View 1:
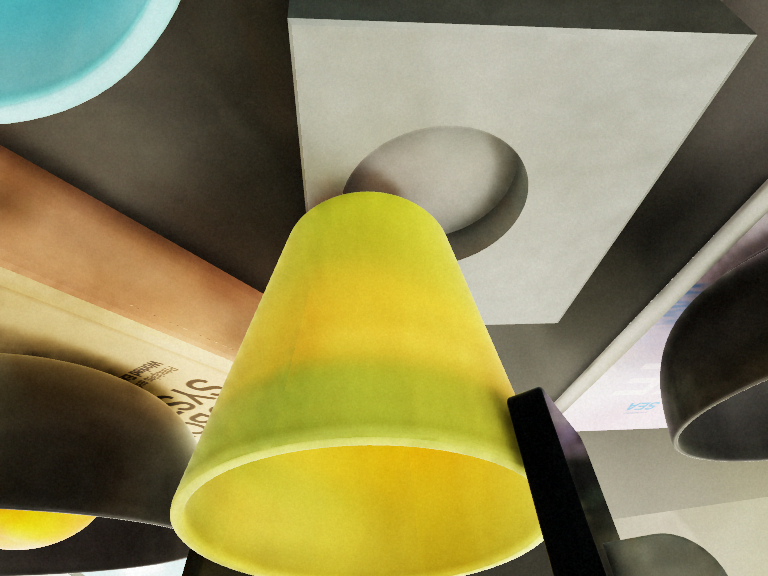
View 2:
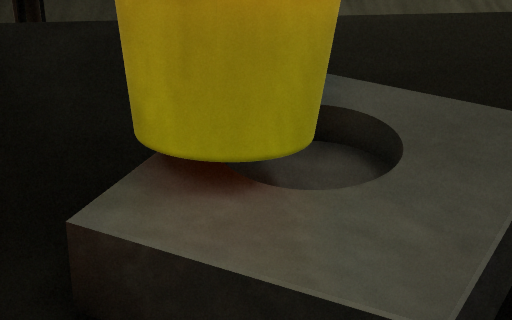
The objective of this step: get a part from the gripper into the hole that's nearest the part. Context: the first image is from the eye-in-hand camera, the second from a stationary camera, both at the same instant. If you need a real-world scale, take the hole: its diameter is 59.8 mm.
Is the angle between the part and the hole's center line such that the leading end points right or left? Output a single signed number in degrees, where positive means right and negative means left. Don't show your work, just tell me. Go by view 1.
1
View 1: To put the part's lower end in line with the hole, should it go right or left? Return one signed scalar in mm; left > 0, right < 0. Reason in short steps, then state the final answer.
Leading end at [368, 260], hole at [433, 207]
Gap along the axis ≈ 5.9 mm
Pushed straight in, it lands at [367, 247]
Its miss has a component of 70.6 px left
Scale that way ≈ 3.03 px/mm
Offset = 70.6 / 3.03 = 23.3 mm
=> -23.3
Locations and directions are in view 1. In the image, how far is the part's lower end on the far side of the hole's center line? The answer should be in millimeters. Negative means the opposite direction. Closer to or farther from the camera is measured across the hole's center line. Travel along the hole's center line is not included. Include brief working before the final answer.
View 1: leading end at [368, 260], hole at [433, 207]
View 2: leading end at [224, 137], hole at [309, 143]
Let g be the gap along the axis, d the offset away from view 1's camera, and s the offset to the right in view 1
s ≈ -23.3 mm
In view 1 it looks 12.9 mm out along the axis: 0.71 g + 0.7 d + 0.08 s = 12.9
In view 2 it looks 1.2 mm out along the axis: 0.89 g - 0.44 d - 0.11 s = 1.2
Solving: g = 5.9 mm, d = 15.1 mm
=> 15.1
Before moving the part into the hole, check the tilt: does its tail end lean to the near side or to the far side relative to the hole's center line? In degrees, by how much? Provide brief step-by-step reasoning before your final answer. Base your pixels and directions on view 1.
Leading end at [368, 260]
50 mm back along its center line: [367, 384]
If it were straight, that would be at [377, 401]
The difference has a component of 14.2 px to the near side
At about 1.54 px/mm, that's 14.2 / 1.54 = 9.2 mm
Its tail end leans asin(9.2 / 50) = 11° that way, so its leading end points to the far side
=> near side, 11 degrees
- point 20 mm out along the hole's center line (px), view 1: [442, 256]
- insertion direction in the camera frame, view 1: [-0.07, -0.81, 0.58]
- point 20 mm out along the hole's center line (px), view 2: [311, 85]
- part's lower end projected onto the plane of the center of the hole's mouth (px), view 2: [224, 154]
